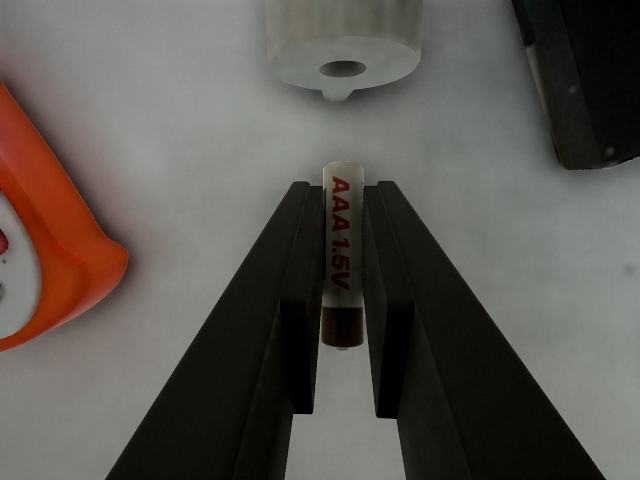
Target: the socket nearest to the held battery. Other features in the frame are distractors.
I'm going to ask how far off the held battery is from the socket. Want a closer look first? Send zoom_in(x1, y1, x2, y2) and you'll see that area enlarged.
zoom_in(110, 0, 490, 380)
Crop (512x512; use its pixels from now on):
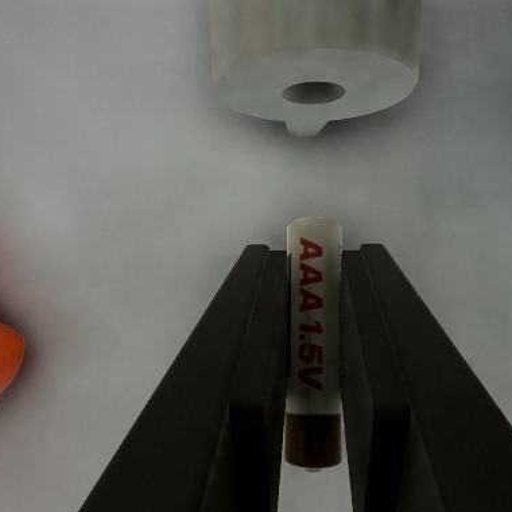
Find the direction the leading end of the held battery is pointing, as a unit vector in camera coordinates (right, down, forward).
[0.01, -0.99, 0.13]
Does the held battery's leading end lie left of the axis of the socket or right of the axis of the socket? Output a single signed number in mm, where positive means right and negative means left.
+0.2
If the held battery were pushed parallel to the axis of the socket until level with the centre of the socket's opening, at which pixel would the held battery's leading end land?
x=314, y=94
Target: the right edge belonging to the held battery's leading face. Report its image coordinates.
x=341, y=225
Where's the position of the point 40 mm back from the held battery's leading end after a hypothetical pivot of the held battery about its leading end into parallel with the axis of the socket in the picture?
x=313, y=423
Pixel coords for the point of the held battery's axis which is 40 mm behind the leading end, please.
x=313, y=444
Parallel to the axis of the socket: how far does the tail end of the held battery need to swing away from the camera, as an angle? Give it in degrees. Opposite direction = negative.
+19
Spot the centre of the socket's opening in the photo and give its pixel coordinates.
x=313, y=93
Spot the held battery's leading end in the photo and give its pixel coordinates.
x=314, y=226
